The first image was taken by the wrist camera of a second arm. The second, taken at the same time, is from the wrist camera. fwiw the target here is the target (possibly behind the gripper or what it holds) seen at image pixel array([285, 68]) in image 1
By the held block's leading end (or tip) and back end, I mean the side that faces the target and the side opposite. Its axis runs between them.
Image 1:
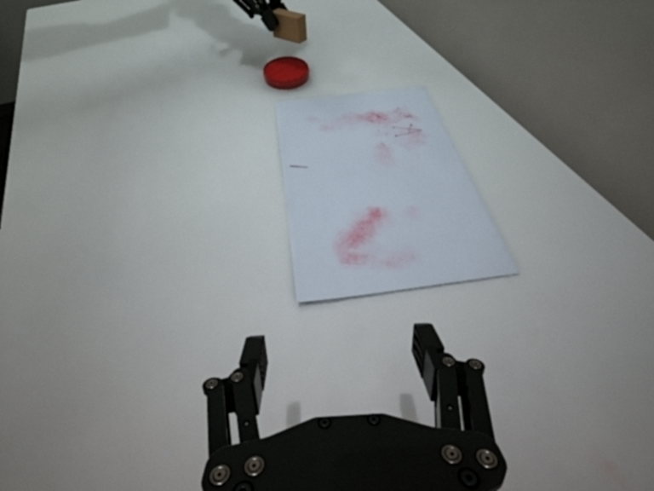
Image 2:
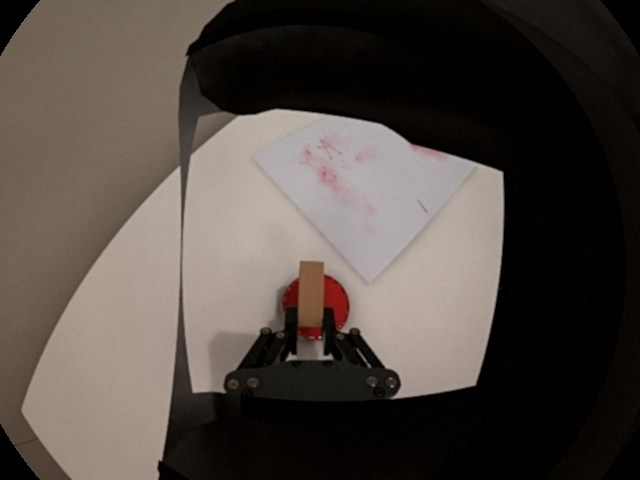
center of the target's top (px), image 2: x=317, y=306
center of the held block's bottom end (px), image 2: x=309, y=297
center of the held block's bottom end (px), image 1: x=290, y=38
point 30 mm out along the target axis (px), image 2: x=323, y=302
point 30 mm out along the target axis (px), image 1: x=283, y=46
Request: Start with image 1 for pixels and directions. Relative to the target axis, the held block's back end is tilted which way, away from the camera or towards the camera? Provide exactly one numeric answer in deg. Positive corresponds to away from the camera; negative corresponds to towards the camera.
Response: +6
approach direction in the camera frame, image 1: [0.03, 0.57, 0.82]
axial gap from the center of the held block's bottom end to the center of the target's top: 36 mm
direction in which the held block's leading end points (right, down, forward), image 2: [-0.09, 0.30, 0.95]
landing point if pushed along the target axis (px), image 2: x=303, y=302
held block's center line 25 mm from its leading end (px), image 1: x=288, y=17
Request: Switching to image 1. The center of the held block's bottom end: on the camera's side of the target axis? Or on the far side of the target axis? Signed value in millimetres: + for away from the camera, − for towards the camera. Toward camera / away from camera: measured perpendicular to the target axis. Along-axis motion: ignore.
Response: +7
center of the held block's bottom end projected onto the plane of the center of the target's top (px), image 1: x=292, y=65
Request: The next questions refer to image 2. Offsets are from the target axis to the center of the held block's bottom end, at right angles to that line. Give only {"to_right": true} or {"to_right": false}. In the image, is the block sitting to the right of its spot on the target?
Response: {"to_right": false}
